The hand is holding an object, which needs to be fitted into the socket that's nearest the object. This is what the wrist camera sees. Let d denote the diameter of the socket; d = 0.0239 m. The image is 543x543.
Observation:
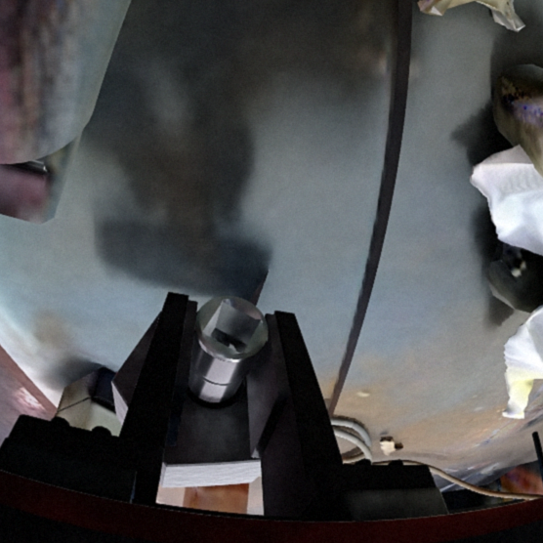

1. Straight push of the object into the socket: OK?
No. Tilt the object's rear end 4.9° to the far side, pivoting on its leading end. Then push it straight in.
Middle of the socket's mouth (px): [213, 379]
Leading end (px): [213, 378]
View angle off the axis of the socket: 29.8°
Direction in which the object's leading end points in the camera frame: [-0.10, 0.59, 0.80]
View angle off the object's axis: 25.1°
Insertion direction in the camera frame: [-0.11, 0.66, 0.75]
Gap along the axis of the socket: 0.9 mm
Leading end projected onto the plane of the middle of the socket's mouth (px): [212, 379]
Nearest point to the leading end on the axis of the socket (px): [213, 378]
